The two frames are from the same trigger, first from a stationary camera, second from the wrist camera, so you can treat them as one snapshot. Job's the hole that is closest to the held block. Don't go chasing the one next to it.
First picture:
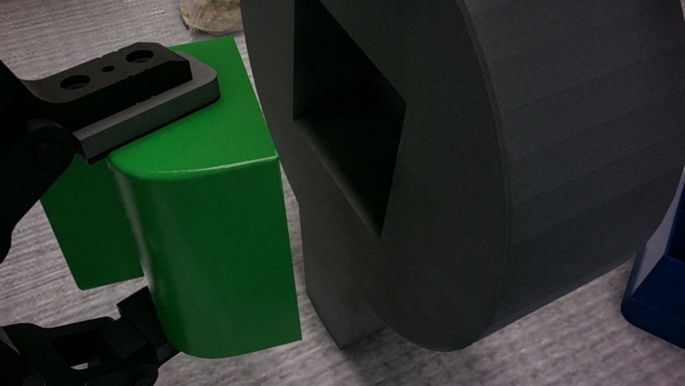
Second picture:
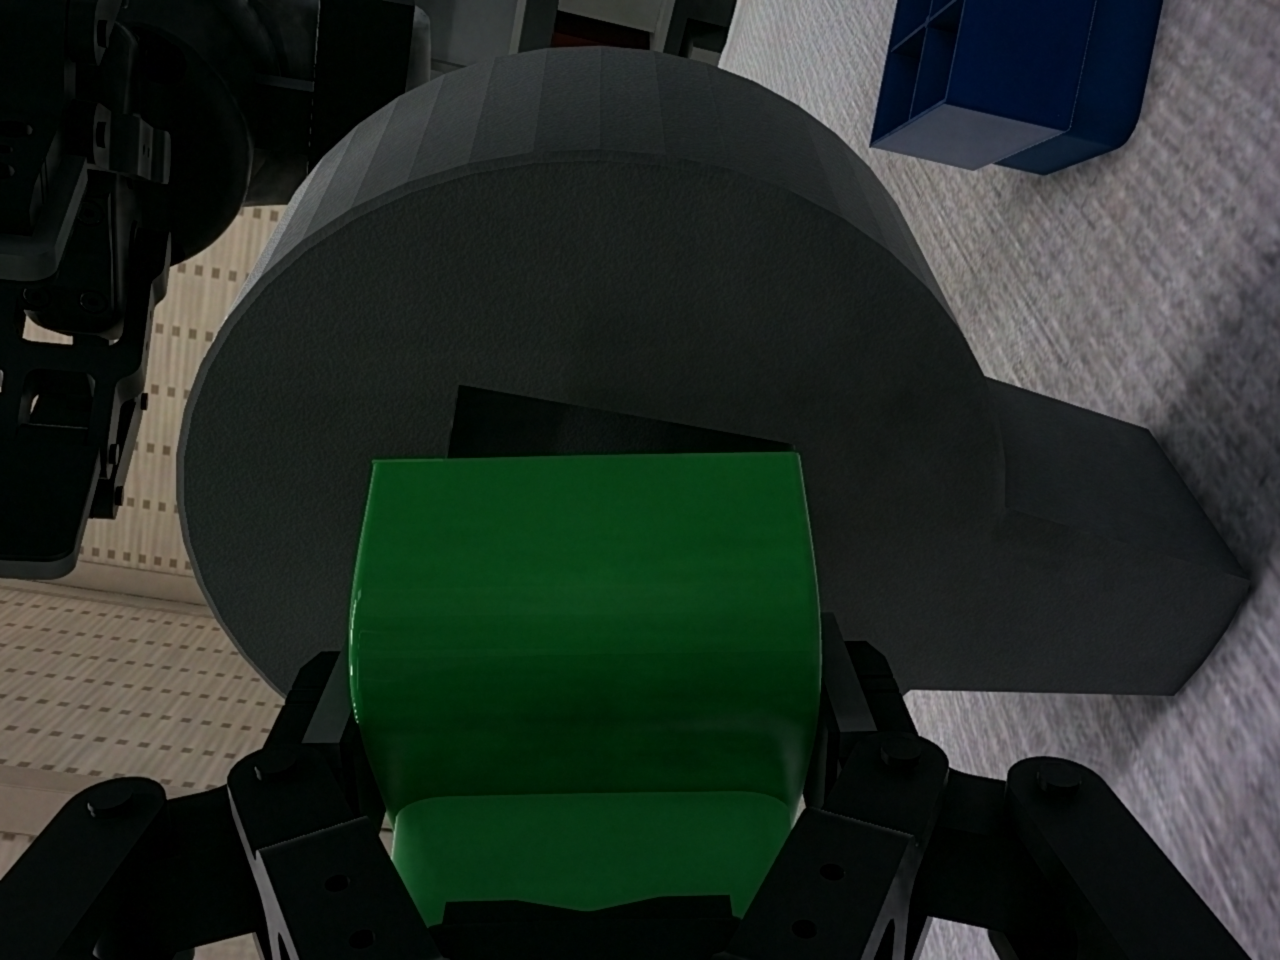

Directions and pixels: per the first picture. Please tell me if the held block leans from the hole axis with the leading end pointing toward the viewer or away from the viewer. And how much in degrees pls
10 degrees toward

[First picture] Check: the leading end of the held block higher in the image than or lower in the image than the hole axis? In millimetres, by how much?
12.7 mm lower

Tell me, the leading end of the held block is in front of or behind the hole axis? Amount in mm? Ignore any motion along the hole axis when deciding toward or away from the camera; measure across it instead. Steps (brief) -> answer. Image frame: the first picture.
The first picture: leading end at [266, 184], hole at [338, 114]
The second picture: leading end at [592, 583], hole at [595, 547]
Let g be the gap along the axis, d the offset away from the first picture's camera, and s the offset downward in the first picture
s ≈ 12.7 mm
In the first picture it looks 25.5 mm out along the axis: 0.92 g + 0.39 d - 0.01 s = 25.5
In the second picture it looks -0.4 mm across the axis (right is positive): 0.63 d + 0.77 s = -0.4
Solving: g = 34.7 mm, d = -16.2 mm
Answer: 16.2 mm in front

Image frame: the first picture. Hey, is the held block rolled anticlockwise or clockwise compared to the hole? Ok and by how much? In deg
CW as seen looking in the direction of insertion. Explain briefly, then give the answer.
Across its leading end, its midline runs from [252, 85] to [278, 264]
Matched to the hole, that would run from [258, 102] to [273, 246]
So it's rolled about 13° anticlockwise
Answer: 13 degrees anticlockwise
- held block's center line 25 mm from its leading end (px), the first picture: [177, 203]
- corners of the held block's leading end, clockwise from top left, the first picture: [232, 33], [278, 155], [302, 342], [259, 202]
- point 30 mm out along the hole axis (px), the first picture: [252, 143]
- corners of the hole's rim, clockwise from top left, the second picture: [456, 383], [797, 444], [709, 681], [415, 638]
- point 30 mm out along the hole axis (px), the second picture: [594, 652]
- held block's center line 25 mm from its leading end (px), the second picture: [591, 715]
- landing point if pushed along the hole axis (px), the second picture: [593, 463]
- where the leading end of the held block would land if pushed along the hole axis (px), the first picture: [371, 145]

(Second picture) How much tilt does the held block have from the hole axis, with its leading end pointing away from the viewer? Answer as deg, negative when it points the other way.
-13

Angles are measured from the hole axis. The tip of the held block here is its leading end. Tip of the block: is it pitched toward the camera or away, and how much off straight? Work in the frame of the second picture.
Toward, 13°
